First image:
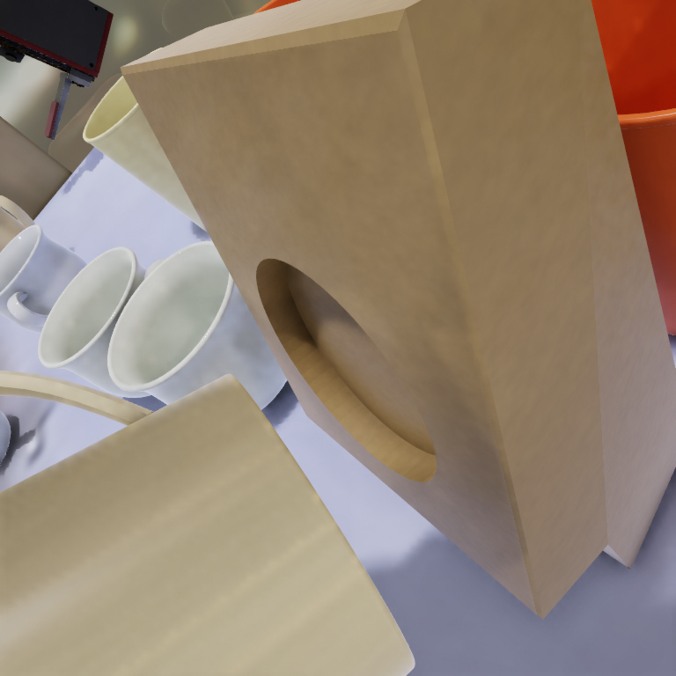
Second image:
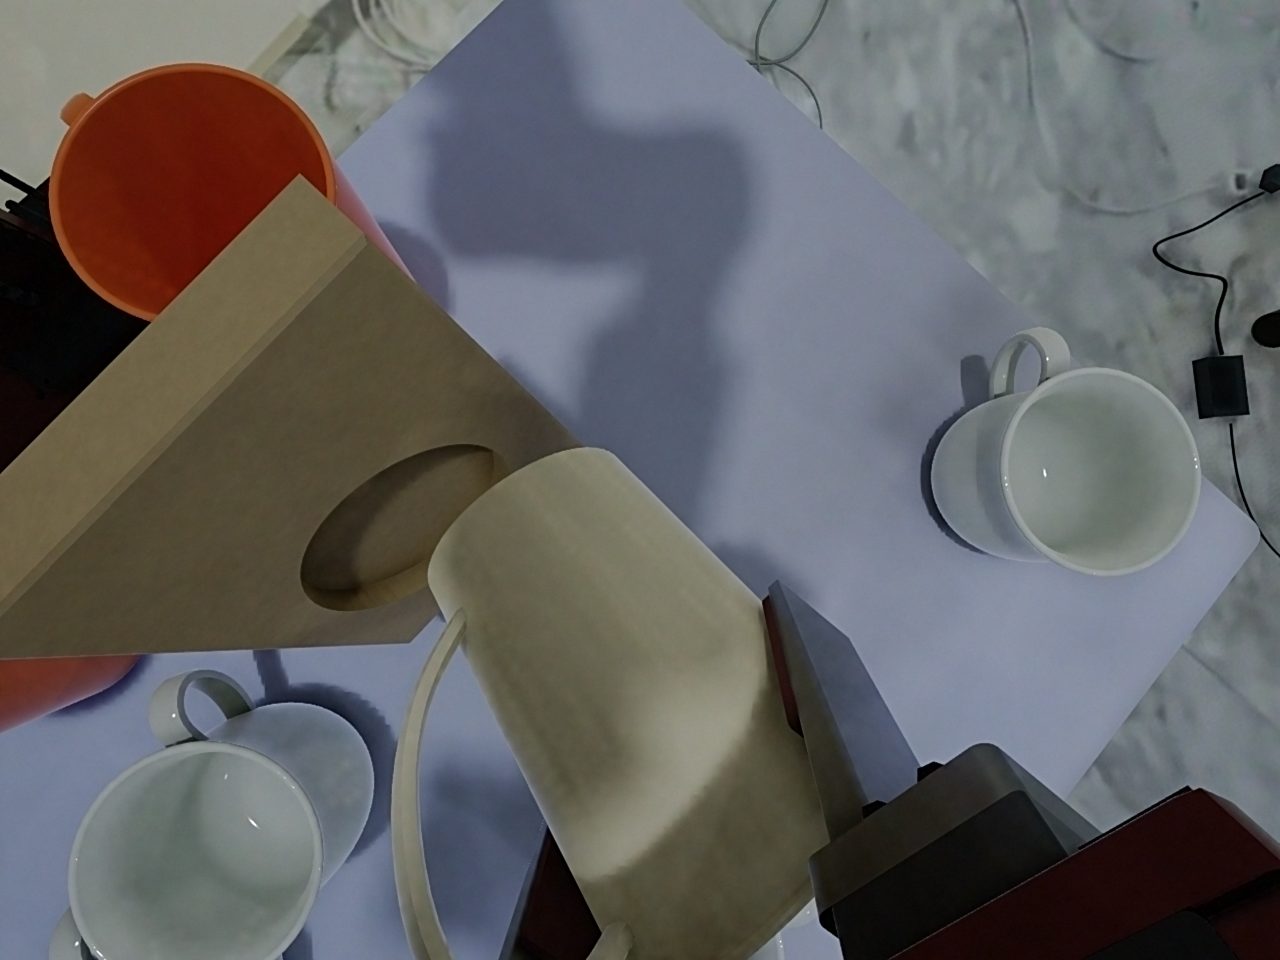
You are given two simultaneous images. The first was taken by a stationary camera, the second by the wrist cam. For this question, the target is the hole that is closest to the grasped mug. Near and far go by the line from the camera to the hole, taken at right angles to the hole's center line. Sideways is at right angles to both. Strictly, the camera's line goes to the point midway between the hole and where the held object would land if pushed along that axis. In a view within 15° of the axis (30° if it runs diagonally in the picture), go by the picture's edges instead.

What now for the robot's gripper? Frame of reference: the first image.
Tilt the grasped mug's back end 5° down in the image and 3° towards the camera, pivoting on its leading end. Shift the grasped mug 20.9 mm up in the image and 17.5 mm away from the camera. Then slide it straight in.
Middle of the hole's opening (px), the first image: (337, 374)
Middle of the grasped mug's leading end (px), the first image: (314, 509)
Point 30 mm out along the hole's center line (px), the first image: (245, 446)
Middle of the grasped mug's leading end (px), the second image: (533, 527)
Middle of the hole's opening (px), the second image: (419, 530)
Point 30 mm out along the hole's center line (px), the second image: (473, 596)
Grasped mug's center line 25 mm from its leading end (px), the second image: (578, 589)
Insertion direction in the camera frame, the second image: [-0.69, -0.63, 0.35]
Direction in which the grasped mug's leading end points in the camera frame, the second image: [-0.61, -0.69, 0.38]
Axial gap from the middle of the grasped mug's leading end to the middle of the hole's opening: 27.6 mm
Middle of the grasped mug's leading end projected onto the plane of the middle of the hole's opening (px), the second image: (481, 471)
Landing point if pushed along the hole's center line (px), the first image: (408, 428)
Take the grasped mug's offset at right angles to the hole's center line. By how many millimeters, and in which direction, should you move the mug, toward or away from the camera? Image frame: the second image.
5.1 mm away from the camera
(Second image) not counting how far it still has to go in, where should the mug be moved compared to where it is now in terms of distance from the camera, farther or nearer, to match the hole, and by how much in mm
farther, 5.1 mm
